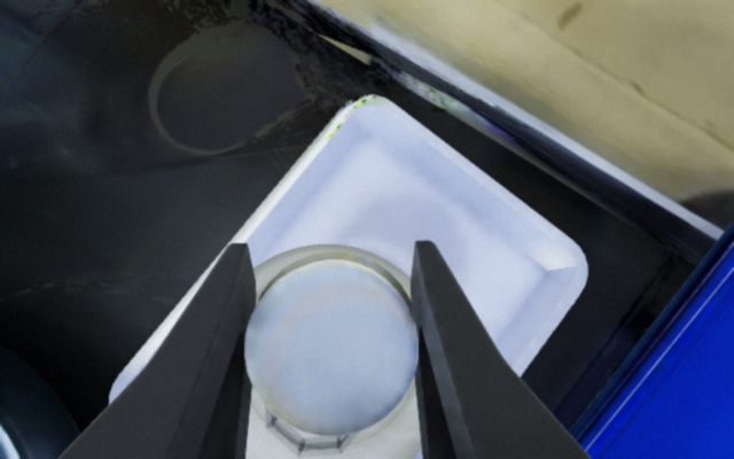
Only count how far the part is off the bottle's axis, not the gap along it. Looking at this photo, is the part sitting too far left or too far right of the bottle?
It's sitting too far right.

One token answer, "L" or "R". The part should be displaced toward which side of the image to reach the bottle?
L

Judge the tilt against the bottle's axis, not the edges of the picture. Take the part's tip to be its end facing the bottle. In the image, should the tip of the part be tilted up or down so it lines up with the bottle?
down

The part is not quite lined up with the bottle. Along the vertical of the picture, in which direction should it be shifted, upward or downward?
Downward
